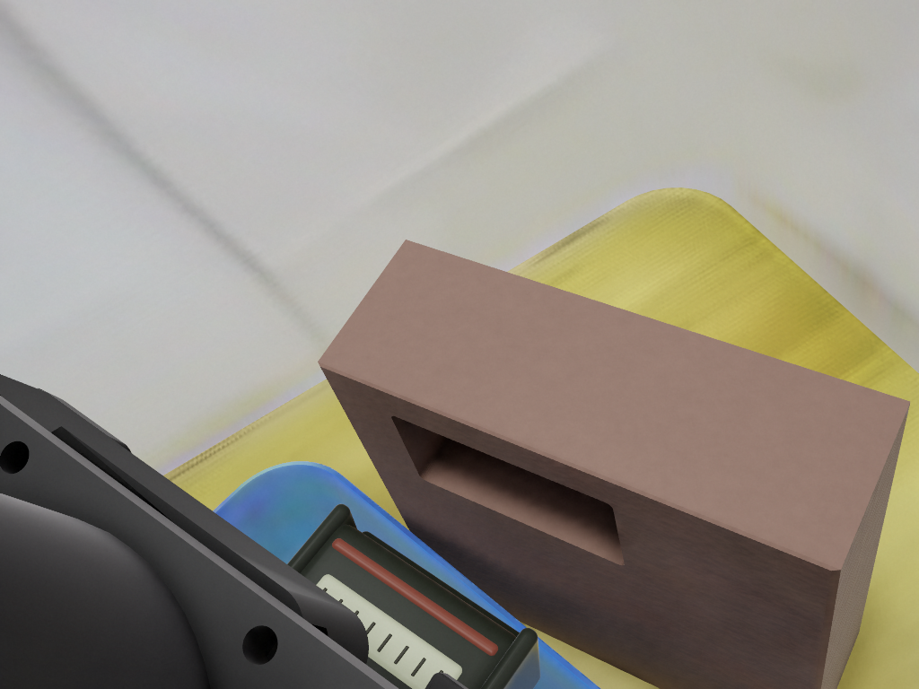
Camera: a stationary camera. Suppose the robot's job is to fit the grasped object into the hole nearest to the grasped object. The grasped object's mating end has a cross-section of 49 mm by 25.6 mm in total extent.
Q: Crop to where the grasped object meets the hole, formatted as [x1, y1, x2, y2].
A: [130, 129, 690, 689]
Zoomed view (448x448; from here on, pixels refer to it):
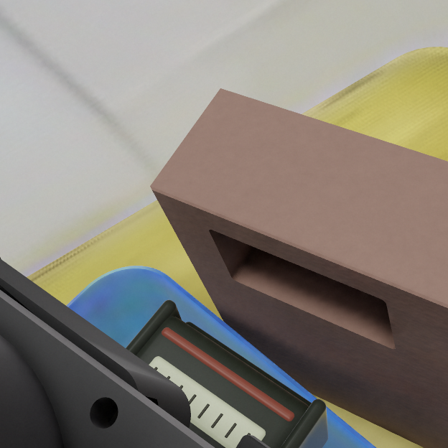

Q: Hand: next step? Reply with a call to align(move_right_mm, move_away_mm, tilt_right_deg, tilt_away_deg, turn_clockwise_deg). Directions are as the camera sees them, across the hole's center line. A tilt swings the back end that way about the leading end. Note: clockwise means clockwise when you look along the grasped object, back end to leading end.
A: align(1.4, -1.9, 6, 0, -7)

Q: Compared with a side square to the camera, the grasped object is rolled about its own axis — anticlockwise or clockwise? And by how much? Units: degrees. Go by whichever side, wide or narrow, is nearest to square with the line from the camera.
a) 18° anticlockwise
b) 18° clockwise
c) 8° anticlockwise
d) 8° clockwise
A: a

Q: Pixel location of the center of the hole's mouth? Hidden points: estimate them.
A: (301, 289)

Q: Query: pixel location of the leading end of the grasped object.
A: (251, 363)

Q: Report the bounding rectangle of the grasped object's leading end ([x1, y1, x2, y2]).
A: [170, 294, 331, 432]

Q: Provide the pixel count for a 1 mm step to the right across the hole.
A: 3.8

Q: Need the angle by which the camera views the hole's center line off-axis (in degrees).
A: 70°

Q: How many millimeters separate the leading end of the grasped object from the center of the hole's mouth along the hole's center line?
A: 23.4 mm

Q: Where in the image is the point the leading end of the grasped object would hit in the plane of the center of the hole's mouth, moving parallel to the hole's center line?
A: (295, 288)

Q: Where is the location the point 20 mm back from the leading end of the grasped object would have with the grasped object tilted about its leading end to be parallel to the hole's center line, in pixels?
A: (210, 433)
